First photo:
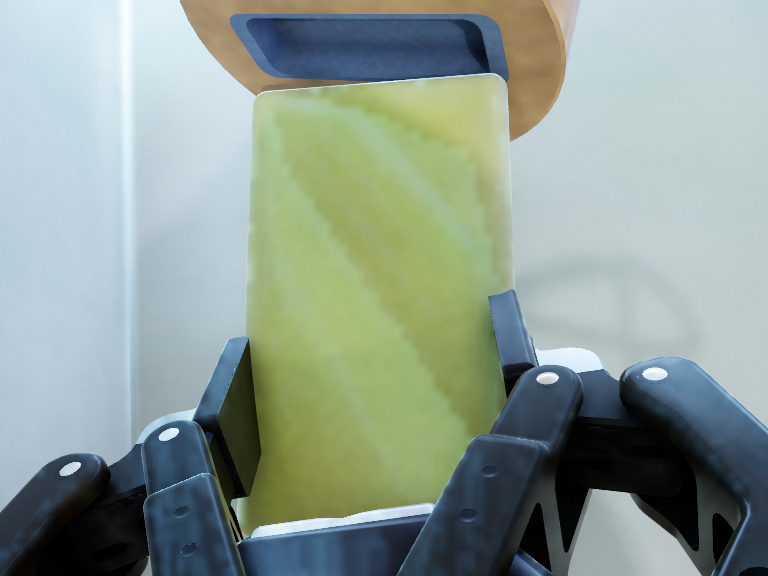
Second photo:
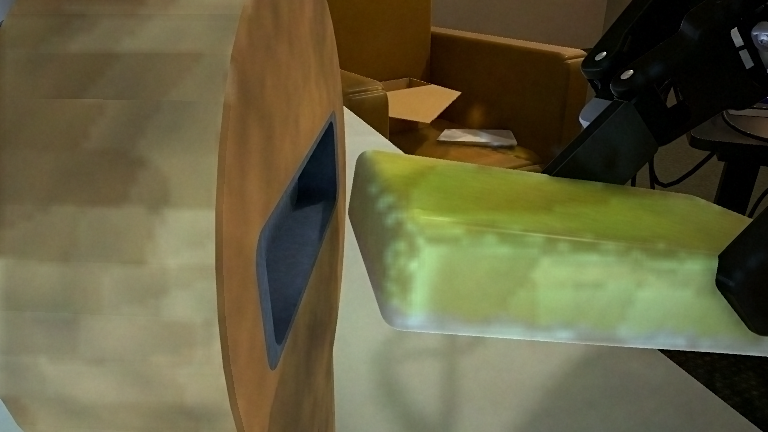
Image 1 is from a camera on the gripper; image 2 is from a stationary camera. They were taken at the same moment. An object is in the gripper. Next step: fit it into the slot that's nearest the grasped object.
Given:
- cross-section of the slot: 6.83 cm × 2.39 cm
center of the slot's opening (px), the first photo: (365, 50)
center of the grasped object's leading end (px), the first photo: (381, 96)
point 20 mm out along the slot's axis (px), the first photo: (345, 110)
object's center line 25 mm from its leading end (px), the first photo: (381, 183)
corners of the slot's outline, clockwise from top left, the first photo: (240, 18), (478, 19), (493, 82), (276, 74)
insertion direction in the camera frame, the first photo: [0.26, -0.91, 0.31]
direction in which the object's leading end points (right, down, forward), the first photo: [0.00, -0.98, 0.20]
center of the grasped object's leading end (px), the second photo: (365, 220)
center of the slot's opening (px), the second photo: (310, 212)
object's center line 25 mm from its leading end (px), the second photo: (464, 231)
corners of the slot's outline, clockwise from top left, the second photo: (333, 116), (337, 197), (277, 356), (262, 239)
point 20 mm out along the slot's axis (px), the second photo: (400, 214)
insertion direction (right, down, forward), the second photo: [-1.00, -0.03, 0.08]
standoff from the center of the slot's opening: 11 mm
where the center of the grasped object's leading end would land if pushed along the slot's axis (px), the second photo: (317, 218)
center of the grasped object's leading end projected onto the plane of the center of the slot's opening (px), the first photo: (392, 62)
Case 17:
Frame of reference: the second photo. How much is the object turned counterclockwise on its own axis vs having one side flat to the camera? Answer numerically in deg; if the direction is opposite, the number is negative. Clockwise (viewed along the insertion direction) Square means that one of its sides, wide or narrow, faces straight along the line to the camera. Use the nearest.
18
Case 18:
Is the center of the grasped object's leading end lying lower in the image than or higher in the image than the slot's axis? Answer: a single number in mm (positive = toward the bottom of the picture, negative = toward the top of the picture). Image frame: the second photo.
1
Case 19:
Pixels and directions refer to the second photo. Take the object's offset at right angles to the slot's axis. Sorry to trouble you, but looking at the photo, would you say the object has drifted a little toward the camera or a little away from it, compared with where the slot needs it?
away
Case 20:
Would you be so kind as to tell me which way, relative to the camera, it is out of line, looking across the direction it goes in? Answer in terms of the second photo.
Away from the camera
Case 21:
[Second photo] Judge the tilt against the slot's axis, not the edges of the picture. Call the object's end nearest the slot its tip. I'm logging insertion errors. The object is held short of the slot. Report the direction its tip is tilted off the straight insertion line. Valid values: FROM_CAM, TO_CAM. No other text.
TO_CAM
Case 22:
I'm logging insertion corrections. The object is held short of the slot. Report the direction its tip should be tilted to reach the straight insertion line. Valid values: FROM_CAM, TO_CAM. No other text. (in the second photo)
FROM_CAM
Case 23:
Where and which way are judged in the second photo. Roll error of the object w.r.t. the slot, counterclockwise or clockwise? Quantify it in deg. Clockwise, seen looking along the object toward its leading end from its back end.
9° clockwise
